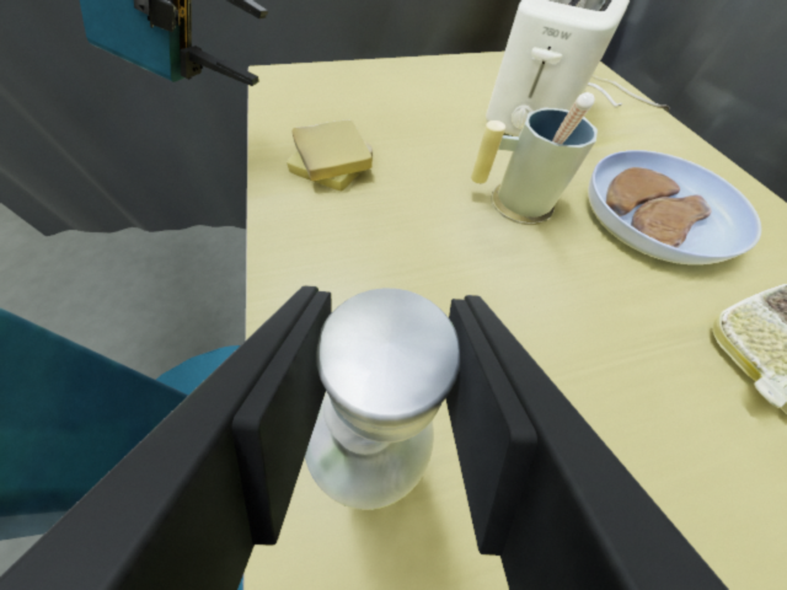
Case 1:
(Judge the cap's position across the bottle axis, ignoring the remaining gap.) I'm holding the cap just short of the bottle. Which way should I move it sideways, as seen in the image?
Left.
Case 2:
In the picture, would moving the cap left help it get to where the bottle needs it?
Yes
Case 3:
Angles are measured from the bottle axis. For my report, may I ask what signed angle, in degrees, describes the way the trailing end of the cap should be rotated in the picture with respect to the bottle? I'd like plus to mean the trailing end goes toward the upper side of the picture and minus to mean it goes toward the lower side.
-3.5°
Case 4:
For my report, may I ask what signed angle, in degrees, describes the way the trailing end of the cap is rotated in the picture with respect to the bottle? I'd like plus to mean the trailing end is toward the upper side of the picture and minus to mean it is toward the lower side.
+3.5°
